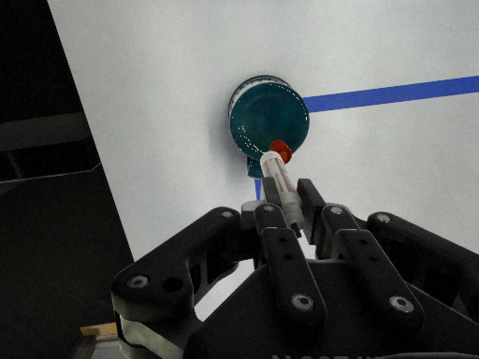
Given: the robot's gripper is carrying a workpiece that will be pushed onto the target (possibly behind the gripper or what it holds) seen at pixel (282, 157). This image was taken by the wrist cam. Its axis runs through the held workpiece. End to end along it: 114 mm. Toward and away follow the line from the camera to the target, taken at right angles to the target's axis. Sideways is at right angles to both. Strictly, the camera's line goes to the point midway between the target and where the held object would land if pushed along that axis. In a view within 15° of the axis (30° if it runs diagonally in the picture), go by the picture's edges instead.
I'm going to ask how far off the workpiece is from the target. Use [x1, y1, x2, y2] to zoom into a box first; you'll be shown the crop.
[230, 110, 330, 210]
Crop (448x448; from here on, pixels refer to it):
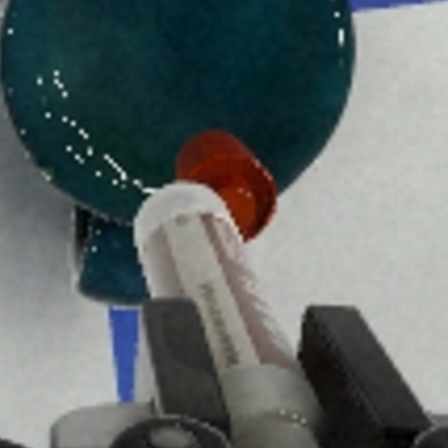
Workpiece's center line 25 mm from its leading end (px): [199, 274]
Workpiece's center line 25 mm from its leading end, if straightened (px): [198, 278]
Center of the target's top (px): [232, 210]
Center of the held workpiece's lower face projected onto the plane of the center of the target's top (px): [182, 227]
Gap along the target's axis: 0 mm
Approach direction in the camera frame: [-0.01, -0.39, 0.92]
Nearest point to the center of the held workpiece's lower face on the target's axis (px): [232, 211]
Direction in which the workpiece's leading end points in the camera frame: [-0.01, -0.37, 0.93]
